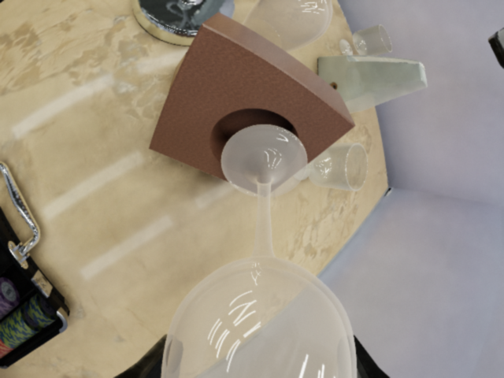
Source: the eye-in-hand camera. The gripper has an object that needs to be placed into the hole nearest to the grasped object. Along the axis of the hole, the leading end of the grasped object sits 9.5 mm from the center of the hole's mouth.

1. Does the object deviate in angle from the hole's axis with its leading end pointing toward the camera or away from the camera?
away
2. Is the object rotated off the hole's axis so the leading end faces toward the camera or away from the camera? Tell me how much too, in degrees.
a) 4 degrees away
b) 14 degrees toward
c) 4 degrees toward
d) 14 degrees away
d
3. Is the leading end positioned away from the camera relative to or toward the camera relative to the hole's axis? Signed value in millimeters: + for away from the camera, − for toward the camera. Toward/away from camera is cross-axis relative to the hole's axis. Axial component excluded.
10.1
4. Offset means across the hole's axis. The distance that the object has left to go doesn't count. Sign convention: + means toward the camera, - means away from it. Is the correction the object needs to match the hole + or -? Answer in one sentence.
The correction is +.
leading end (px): [264, 163]
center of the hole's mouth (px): [254, 146]
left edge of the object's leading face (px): [221, 161]
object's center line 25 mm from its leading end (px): [264, 181]
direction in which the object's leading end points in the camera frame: [0.05, -0.63, 0.77]
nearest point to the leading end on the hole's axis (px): [253, 154]
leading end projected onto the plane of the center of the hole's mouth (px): [264, 155]
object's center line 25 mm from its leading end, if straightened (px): [263, 187]
